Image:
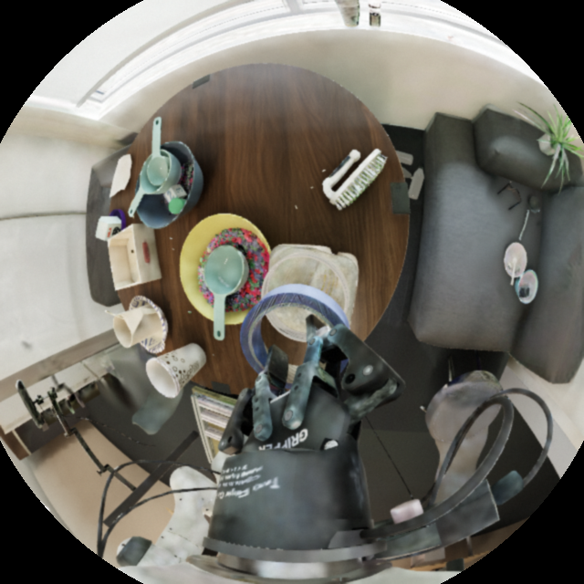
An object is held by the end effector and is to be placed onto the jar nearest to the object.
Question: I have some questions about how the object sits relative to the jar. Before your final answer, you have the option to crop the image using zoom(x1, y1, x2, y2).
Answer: zoom(160, 240, 390, 470)
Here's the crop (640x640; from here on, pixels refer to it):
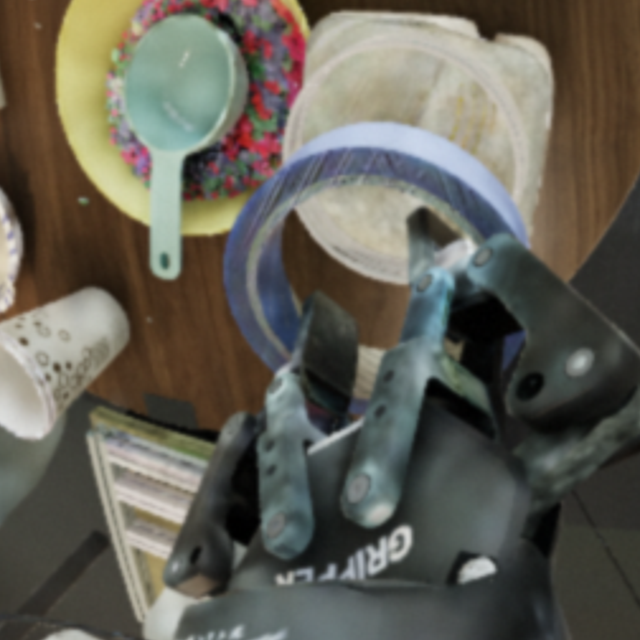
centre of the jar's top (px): x=396, y=168
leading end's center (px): x=384, y=261
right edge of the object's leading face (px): x=529, y=268
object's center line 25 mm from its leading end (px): x=371, y=298
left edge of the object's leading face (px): x=249, y=250
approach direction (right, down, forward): [0.28, -0.20, 0.94]
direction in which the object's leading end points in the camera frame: [0.19, -0.30, 0.94]
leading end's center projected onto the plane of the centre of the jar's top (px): x=393, y=247
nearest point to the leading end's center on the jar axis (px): x=387, y=177
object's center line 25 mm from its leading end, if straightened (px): x=364, y=291
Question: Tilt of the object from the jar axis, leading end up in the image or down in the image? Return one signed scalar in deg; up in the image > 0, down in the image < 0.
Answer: 5.6
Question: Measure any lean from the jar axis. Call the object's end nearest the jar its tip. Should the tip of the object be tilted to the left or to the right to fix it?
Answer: The tip should be tilted to the right.
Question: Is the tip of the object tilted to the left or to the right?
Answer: The tip is tilted to the left.
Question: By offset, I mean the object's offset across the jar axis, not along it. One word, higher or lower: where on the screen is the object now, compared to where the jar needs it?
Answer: lower
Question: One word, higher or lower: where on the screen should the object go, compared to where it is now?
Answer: higher
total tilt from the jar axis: 7.7°
